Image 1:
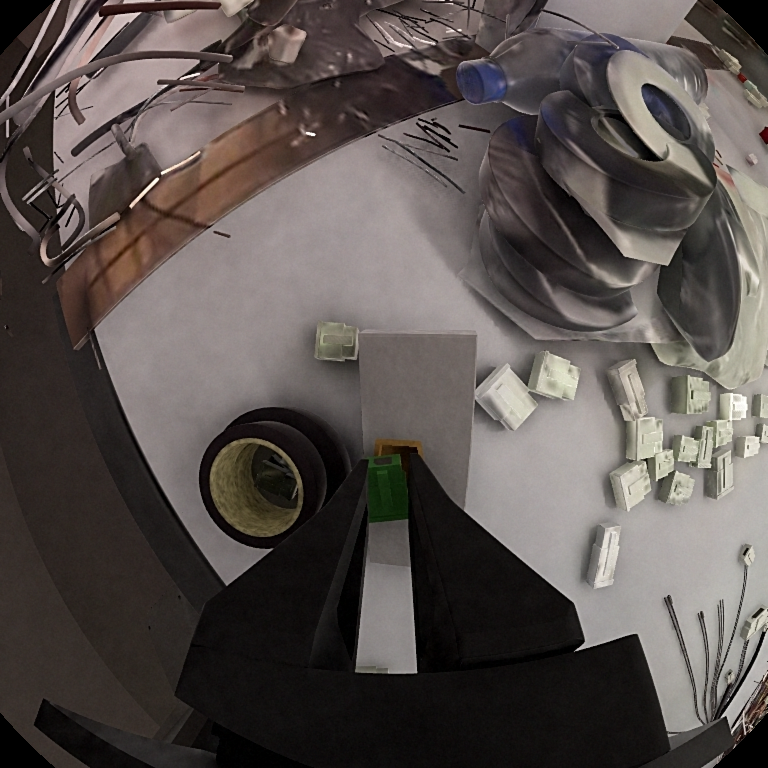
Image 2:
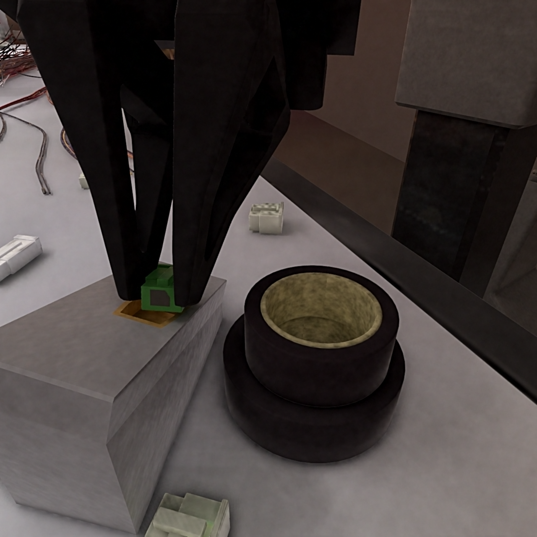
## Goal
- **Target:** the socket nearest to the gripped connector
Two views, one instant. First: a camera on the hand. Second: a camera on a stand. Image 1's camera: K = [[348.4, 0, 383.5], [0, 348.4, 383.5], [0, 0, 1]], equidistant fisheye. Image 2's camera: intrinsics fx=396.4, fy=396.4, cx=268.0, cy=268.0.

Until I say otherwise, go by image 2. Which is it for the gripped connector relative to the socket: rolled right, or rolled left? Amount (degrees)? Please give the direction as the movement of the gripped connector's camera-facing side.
Right, 7 degrees
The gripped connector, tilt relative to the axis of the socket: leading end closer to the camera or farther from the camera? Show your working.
Leading end at [170, 301]
10 mm back along its center line: [170, 271]
If it were straight, that would be at [176, 272]
The difference has a component of 0.4 px farther from the camera
At about 0.99 px/mm, that's 0.4 / 0.99 = 0.4 mm
Its back end leans asin(0.4 / 10) = 2° that way, so its leading end points closer to the camera
=> Closer
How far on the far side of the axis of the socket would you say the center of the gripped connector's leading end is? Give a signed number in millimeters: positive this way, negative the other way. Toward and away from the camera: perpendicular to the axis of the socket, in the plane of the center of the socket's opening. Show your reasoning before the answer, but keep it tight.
Image 2: leading end at [170, 301], socket at [155, 306]
Image 1: leading end at [386, 481], socket at [398, 473]
Let g be the gap along the axis, d the offset away from image 2's camera, and s the offset to the right in image 2
s ≈ 4.4 mm
In image 2 it looks 2.4 mm out along the axis: 0.92 g + 0.4 d - 0.01 s = 2.4
In image 1 it looks -3.3 mm across the axis (right is positive): 0.56 d - 0.83 s = -3.3
Solving: g = 2.4 mm, d = 0.6 mm
=> 0.6
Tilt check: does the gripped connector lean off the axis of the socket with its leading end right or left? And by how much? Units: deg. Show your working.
Leading end at [170, 301]
10 mm back along its center line: [170, 271]
If it were straight, that would be at [176, 272]
The difference has a component of 5.6 px left
At about 3.24 px/mm, that's 5.6 / 3.24 = 1.7 mm
Its back end leans asin(1.7 / 10) = 10° that way, so its leading end points right
=> Right, 10 degrees
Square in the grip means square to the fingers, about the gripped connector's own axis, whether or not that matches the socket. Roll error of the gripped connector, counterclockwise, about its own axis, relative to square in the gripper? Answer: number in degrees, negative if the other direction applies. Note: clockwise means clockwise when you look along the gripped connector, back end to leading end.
8
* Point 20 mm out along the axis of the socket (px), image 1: [387, 507]
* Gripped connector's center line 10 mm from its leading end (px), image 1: [385, 497]
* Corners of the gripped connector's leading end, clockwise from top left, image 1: [361, 457], [402, 452], [409, 503], [370, 507]
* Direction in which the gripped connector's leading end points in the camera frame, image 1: [0.02, -0.26, 0.96]
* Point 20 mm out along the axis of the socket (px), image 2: [166, 247]
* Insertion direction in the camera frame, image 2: [-0.24, 0.94, 0.26]
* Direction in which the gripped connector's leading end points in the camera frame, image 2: [-0.06, 0.96, 0.26]
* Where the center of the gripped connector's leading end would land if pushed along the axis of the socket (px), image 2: [169, 307]
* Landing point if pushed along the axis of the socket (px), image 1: [387, 477]
